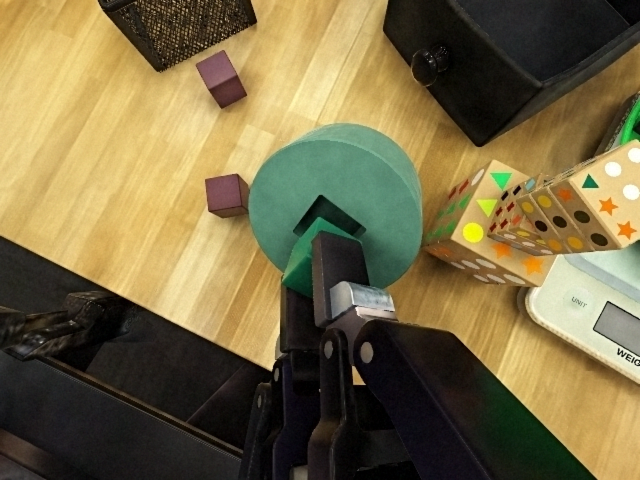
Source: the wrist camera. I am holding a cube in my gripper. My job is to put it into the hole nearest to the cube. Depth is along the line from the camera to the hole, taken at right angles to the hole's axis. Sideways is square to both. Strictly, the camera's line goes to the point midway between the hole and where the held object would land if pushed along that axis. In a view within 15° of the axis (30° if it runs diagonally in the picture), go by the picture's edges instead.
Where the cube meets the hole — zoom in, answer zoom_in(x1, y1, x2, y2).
zoom_in(250, 130, 420, 300)
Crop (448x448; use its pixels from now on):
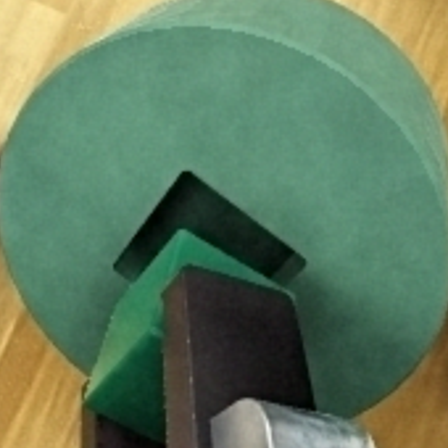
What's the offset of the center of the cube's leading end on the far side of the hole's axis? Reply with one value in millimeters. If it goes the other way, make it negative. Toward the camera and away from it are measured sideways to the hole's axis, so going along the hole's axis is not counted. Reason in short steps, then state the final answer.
Leading end at (203,299), hole at (205,265)
Gap along the axis ≈ 7.4 mm
Pushed straight in, it lands at (213,278)
Its miss has a component of 8.1 px further from the camera
Scale that way ≈ 4.18 px/mm
Offset = 8.1 / 4.18 = 1.9 mm
So: 1.9
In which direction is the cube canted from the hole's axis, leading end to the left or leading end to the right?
left
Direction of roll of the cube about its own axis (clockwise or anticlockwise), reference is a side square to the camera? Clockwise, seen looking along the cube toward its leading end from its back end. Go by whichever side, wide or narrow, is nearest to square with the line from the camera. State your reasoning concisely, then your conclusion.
Across its leading end, its midline runs from (146,266) to (258,330)
Square to the camera, that would run from (138,284) to (269,313)
So it's rolled about 24° clockwise
So: clockwise
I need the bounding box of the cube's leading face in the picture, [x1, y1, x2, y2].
[115, 224, 298, 362]
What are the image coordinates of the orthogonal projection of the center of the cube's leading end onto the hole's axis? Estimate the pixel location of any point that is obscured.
(194,284)
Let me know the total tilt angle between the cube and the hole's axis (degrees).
12
